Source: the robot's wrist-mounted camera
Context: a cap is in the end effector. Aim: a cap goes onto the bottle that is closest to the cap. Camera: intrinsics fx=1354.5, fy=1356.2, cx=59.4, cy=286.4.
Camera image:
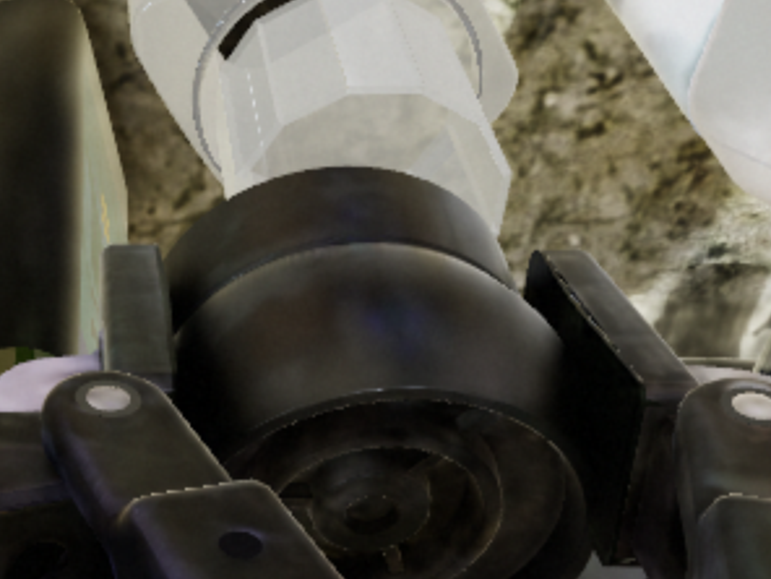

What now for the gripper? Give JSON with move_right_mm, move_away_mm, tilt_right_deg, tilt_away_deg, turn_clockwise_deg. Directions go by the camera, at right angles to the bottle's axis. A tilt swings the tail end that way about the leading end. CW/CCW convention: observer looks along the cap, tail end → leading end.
{"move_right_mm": 9.6, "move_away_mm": 5.3, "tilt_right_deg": 0, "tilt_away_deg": -2, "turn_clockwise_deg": 0}

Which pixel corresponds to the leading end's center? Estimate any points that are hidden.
x=324, y=314

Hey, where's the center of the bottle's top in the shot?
x=369, y=205

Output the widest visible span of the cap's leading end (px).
365

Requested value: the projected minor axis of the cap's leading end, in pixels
272

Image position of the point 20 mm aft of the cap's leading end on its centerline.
x=350, y=422

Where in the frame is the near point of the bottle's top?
x=340, y=89

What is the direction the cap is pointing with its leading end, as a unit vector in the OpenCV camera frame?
[0.00, -0.63, 0.78]

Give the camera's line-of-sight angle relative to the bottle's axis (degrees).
35

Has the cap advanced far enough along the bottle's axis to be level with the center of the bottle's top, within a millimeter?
no

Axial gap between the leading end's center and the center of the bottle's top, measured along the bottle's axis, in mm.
28.6 mm

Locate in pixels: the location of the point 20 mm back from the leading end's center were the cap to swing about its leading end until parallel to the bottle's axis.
x=348, y=418

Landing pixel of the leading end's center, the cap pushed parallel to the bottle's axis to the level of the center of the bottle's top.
x=297, y=194
